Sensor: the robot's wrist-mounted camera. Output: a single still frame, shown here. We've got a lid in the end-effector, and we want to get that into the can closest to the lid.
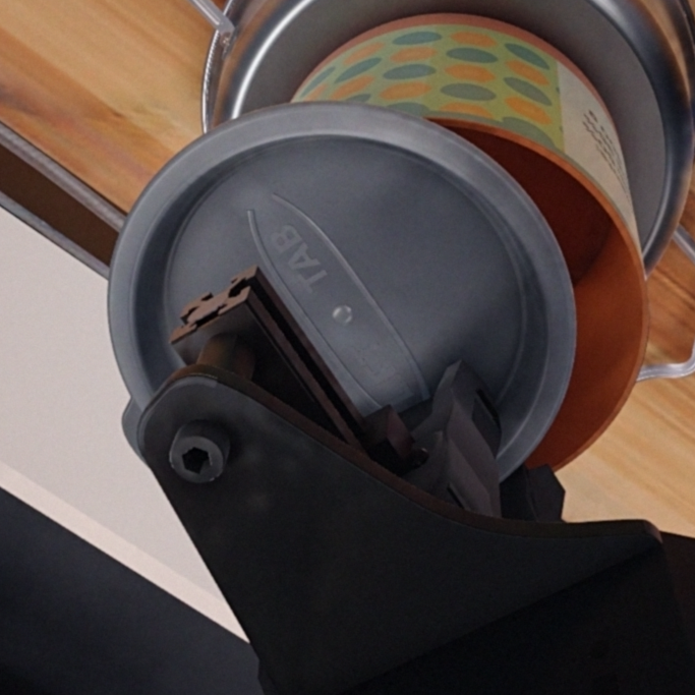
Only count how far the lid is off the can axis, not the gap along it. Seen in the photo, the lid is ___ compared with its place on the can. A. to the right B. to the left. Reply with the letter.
B
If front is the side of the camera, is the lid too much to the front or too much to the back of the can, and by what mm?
Too much to the front, 1.4 mm.
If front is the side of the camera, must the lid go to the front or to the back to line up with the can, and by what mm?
To the back, 1.4 mm.
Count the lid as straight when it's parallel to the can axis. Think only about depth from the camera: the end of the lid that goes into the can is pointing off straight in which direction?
Away from the camera
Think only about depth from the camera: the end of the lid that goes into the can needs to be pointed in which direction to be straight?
Toward the camera
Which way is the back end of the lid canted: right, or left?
It's canted left.
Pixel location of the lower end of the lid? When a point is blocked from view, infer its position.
(343, 313)
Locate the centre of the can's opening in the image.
(427, 326)
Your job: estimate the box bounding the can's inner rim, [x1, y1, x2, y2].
[221, 126, 639, 497]
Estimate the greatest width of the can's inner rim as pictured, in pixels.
422
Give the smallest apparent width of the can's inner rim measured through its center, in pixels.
370
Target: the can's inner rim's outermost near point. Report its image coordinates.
(457, 125)
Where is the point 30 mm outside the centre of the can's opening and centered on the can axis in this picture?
(419, 438)
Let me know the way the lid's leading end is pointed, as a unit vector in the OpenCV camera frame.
[0.14, -0.46, 0.88]
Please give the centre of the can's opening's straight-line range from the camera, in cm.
19.6 cm
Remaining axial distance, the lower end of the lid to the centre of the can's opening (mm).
2.2 mm
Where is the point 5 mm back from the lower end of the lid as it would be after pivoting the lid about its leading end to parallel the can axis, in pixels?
(340, 330)
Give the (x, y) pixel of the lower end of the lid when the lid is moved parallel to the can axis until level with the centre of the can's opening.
(344, 306)
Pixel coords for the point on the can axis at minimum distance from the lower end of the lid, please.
(427, 333)
